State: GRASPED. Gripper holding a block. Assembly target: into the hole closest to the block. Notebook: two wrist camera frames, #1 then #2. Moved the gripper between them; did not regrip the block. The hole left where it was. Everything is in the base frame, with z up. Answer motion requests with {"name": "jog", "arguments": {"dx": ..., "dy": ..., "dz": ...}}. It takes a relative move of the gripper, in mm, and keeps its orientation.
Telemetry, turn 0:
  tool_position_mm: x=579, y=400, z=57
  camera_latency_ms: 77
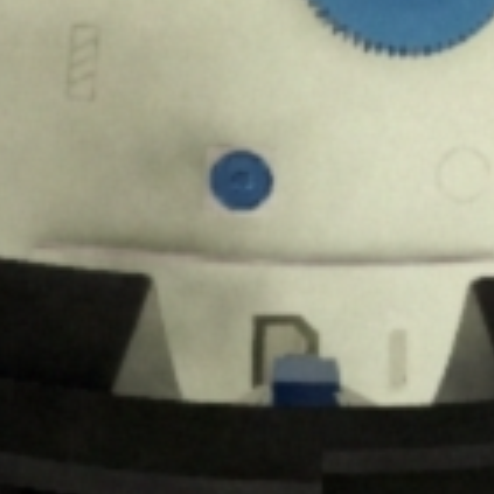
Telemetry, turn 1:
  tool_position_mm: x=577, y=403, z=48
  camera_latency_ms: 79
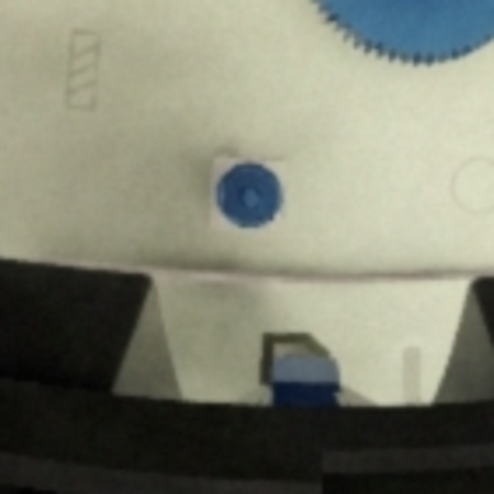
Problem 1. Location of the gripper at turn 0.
x=579, y=400, z=57
